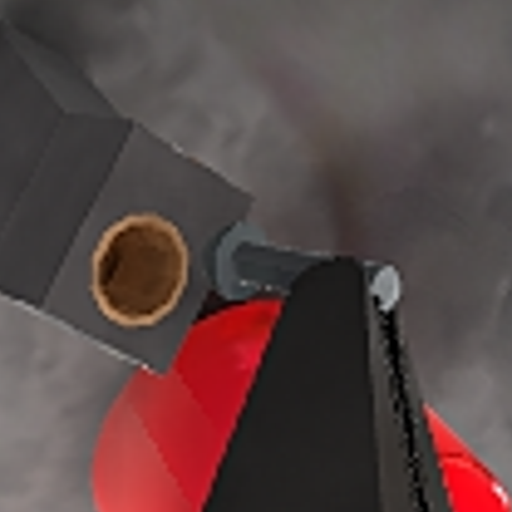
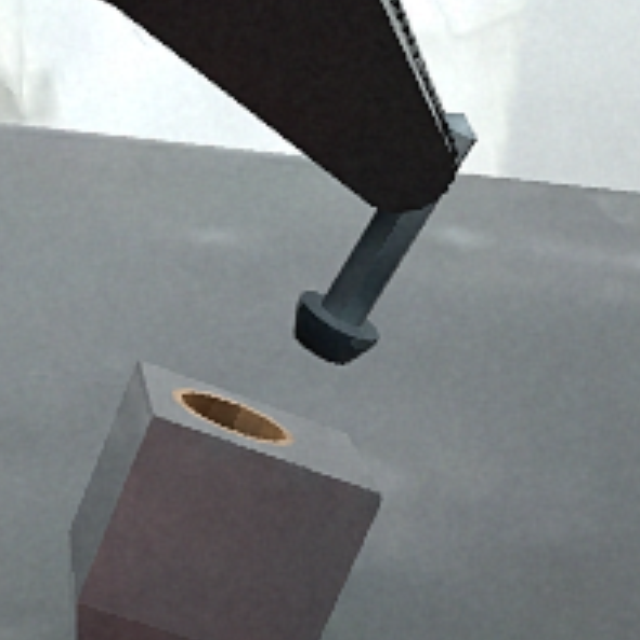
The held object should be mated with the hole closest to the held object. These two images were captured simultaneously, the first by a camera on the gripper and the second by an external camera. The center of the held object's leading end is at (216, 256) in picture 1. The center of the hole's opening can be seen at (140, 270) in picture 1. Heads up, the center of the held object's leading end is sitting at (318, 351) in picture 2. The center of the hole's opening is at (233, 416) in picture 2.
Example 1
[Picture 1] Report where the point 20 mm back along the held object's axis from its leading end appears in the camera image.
(364, 285)
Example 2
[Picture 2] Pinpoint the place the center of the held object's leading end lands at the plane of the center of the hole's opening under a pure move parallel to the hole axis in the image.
(280, 440)
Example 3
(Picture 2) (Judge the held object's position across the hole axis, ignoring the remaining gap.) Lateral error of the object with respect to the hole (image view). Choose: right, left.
Right
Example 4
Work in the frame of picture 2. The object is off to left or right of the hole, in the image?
Right
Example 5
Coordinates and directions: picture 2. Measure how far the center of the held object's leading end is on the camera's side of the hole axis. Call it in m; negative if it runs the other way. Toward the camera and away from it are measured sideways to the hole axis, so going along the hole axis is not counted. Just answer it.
0.0013
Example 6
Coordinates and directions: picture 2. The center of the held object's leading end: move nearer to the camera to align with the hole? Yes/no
no
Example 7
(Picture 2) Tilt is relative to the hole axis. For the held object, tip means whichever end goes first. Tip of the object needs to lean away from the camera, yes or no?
No
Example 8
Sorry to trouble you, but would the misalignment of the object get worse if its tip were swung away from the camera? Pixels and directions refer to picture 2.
Yes
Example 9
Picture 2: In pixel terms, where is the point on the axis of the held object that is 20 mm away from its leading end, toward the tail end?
(439, 151)
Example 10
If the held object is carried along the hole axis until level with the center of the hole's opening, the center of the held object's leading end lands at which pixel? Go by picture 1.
(176, 245)
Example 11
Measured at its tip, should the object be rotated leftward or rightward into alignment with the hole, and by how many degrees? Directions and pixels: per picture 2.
Rightward, 7.4°
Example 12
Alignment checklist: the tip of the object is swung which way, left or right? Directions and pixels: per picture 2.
left
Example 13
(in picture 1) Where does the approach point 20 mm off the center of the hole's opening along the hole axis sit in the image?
(238, 301)
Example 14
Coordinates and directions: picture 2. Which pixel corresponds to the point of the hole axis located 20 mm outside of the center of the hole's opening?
(322, 204)
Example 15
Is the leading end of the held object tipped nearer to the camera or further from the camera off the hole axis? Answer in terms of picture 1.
nearer
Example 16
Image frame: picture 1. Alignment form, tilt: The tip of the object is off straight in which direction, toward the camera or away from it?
The tip is off straight by 11.1° toward the camera.
